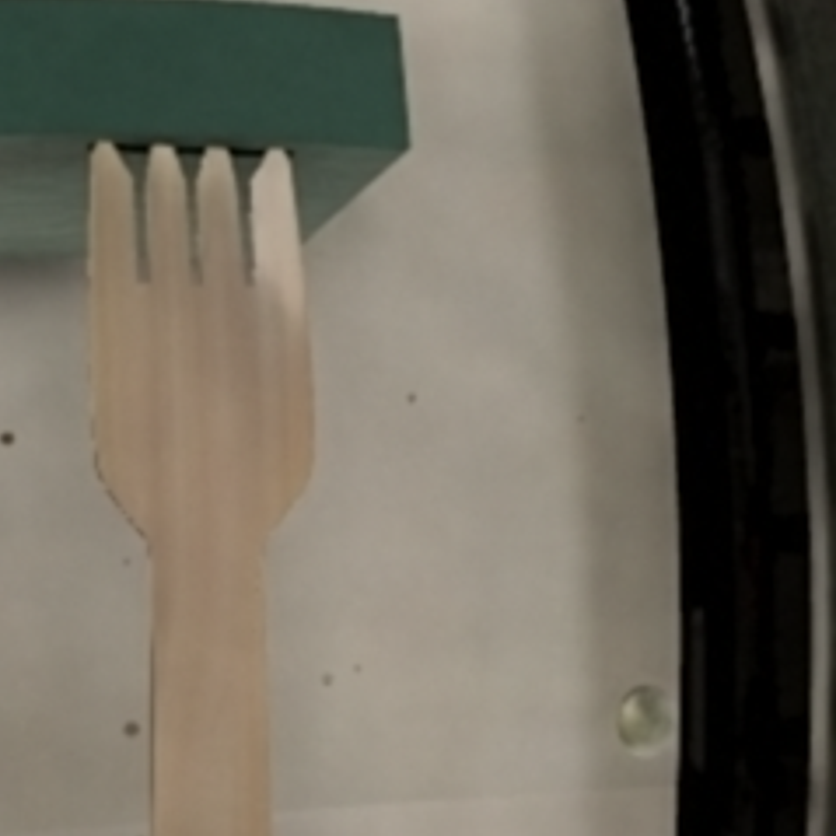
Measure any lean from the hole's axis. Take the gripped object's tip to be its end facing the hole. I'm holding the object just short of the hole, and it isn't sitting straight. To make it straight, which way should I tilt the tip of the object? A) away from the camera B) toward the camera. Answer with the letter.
B
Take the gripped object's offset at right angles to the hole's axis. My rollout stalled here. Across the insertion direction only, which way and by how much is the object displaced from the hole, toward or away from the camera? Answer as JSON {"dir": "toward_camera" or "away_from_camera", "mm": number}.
{"dir": "toward_camera", "mm": 7}
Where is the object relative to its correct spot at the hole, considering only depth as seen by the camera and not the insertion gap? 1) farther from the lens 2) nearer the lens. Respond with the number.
2
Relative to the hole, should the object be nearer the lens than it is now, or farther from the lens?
Farther
